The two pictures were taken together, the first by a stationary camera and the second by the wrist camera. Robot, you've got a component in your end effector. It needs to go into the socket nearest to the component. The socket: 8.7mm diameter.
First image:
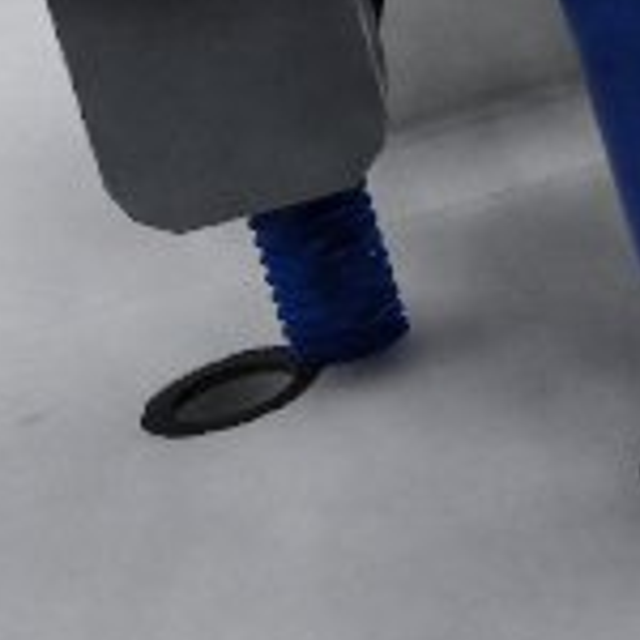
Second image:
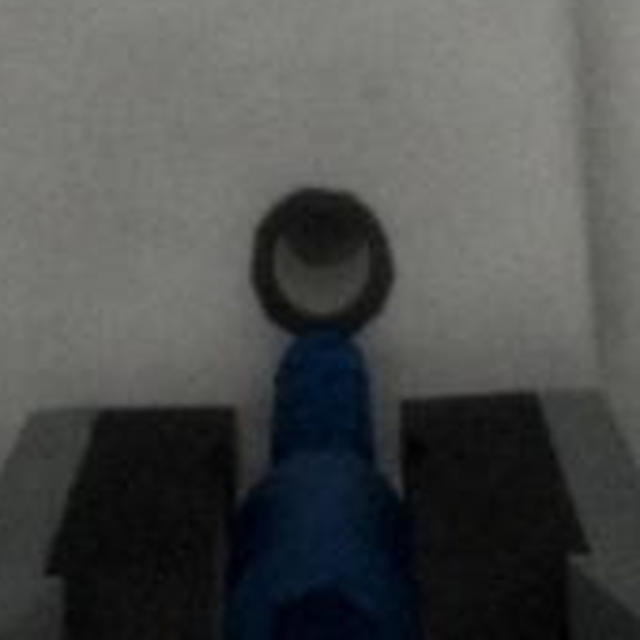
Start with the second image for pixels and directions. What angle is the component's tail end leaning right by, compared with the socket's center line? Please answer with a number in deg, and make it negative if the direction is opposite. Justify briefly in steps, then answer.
Leading end at (322, 379)
20 mm back along its center line: (320, 551)
If it were straight, that would be at (314, 548)
The difference has a component of 6.2 px right
At about 14.7 px/mm, that's 6.2 / 14.7 = 0.4 mm
Its tail end leans asin(0.4 / 20) = 1° that way, so its leading end points left
Final answer: 1

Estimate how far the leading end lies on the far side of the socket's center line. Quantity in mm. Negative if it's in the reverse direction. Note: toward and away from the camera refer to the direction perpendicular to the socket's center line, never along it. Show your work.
The second image: leading end at (322, 379), socket at (321, 265)
The first image: leading end at (349, 341), socket at (231, 390)
Let g be the gap along the axis, d the offset away from the second image's camera, and s the offset to the right in the second image
s ≈ 0.6 mm
In the second image it looks 8.2 mm out along the axis: 0.38 g + 0.92 d - 0.01 s = 8.2
In the first image it looks 0.5 mm out along the axis: 0.94 g - 0.08 d + 0.34 s = 0.5
Solving: g = 1.0 mm, d = 8.5 mm
Final answer: 8.5

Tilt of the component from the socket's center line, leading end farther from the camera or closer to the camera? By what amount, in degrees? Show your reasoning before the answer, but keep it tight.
If it were straight, the component would be seen about 27° from end-on
It's seen about 27° from end-on
Its tail end leans 27 - 27 = 0°
Final answer: 0°
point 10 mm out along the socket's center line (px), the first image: (184, 255)
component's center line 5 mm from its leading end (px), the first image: (327, 272)
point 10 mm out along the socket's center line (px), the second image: (318, 322)
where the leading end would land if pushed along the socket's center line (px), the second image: (322, 372)
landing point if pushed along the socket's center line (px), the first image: (354, 355)
